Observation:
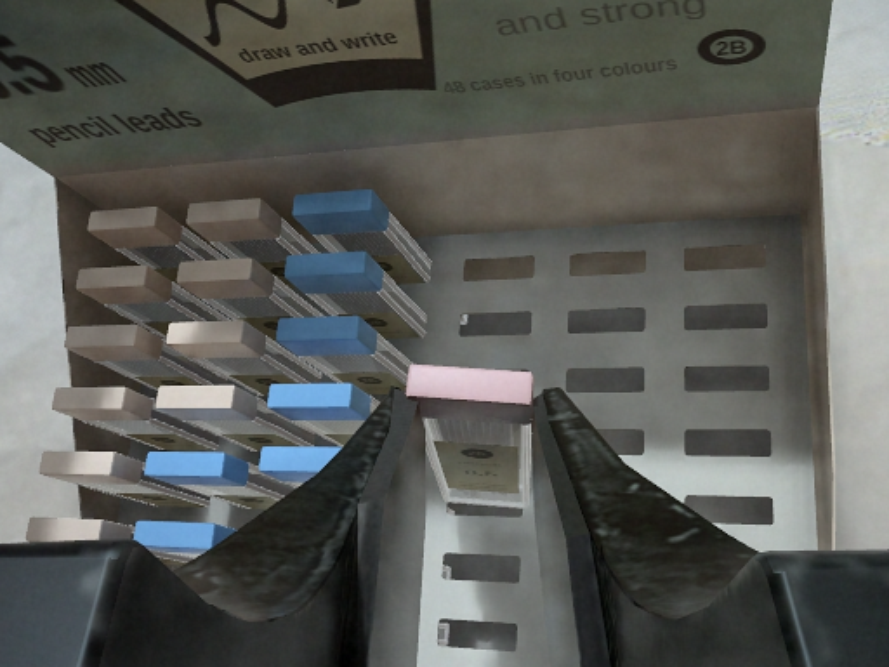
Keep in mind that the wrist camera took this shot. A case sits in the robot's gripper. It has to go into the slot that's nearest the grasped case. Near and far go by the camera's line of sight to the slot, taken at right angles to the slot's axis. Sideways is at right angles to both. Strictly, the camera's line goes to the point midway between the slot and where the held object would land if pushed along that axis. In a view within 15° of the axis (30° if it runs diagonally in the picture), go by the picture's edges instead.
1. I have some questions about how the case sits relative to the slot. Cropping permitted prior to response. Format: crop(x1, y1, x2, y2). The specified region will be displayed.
crop(240, 287, 620, 667)
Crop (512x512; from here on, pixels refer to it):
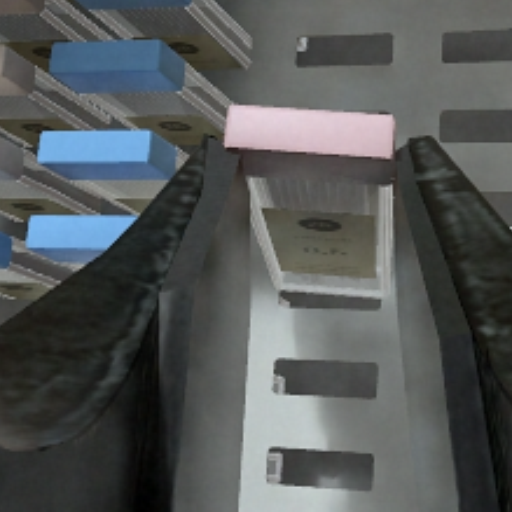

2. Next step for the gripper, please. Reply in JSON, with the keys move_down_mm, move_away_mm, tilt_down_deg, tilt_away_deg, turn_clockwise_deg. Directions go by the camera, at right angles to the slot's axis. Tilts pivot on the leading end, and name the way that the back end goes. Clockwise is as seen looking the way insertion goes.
{"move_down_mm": 2.0, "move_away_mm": 2.3, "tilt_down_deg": 9, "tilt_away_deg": 10, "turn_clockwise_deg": -1}

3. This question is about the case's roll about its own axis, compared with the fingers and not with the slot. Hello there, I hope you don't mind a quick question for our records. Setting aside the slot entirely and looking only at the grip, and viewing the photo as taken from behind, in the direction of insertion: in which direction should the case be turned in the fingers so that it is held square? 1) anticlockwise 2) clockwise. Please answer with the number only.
1

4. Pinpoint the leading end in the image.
(333, 278)

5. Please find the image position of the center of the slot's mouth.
(330, 291)

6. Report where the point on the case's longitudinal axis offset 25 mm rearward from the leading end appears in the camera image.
(327, 240)

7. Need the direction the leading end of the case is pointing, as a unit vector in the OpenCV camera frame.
[0.07, 0.37, 0.93]

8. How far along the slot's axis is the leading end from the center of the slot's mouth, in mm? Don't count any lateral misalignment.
9.4 mm

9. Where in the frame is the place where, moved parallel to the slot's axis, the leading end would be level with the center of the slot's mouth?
(347, 288)

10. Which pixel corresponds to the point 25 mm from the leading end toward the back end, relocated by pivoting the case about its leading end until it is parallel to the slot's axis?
(286, 249)
